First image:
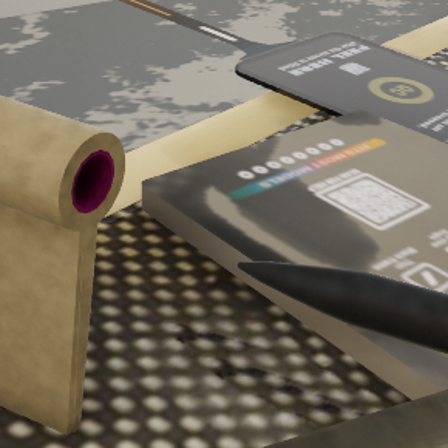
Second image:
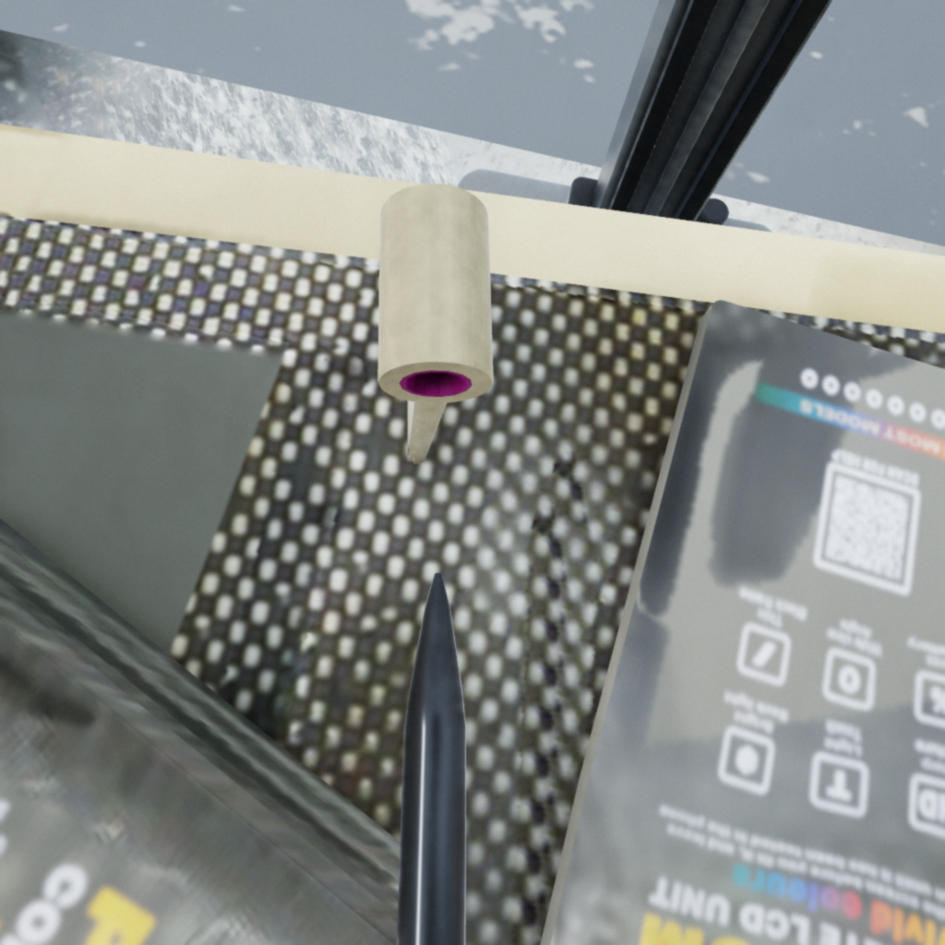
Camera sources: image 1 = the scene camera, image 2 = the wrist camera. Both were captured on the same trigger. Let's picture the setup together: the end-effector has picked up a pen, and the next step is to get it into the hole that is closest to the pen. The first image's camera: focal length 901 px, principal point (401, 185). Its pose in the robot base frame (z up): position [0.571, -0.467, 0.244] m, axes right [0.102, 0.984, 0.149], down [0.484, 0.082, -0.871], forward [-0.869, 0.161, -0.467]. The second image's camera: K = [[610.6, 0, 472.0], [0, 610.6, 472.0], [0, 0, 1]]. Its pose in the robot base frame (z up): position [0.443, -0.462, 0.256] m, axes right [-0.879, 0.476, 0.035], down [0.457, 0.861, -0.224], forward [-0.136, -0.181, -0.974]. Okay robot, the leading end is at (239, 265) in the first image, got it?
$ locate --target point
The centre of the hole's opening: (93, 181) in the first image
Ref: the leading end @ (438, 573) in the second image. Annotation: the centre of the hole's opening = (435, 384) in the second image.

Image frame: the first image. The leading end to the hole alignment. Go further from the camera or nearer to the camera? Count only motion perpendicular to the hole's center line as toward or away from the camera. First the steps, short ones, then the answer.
The first image: leading end at (239, 265), hole at (93, 181)
The second image: leading end at (438, 573), hole at (435, 384)
Let g be the gap along the axis, d the offset away from the first image's camera, and s the offset downward in the first image
s ≈ 5.0 mm
In the first image it looks 26.9 mm out along the axis: 0.84 g + 0.54 d - 0.01 s = 26.9
In the second image it looks 0.1 mm across the axis (right is positive): 0.82 d - 0.58 s = 0.1
Solving: g = 29.7 mm, d = 3.7 mm
Final answer: nearer
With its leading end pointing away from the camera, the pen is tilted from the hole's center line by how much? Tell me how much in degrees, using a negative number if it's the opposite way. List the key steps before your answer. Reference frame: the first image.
If it were straight, the pen would be seen about 67° from end-on
It's seen about 63° from end-on
Its tail end leans 67 - 63 = 4° nearer to the camera, so its leading end points further from the camera
Final answer: 4
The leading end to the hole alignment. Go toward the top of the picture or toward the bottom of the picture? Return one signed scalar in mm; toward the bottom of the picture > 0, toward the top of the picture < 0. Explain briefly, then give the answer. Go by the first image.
Leading end at (239, 265), hole at (93, 181)
Gap along the axis ≈ 29.6 mm
Pushed straight in, it lands at (93, 212)
Its miss has a component of 28.8 px toward the bottom of the picture
Scale that way ≈ 5.71 px/mm
Offset = 28.8 / 5.71 = 5.0 mm
Final answer: -5.0
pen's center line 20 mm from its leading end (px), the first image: (345, 295)
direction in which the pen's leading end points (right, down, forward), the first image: [-0.92, -0.21, 0.32]
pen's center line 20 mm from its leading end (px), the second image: (435, 707)
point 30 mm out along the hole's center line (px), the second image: (437, 573)
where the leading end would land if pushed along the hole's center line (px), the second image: (436, 397)
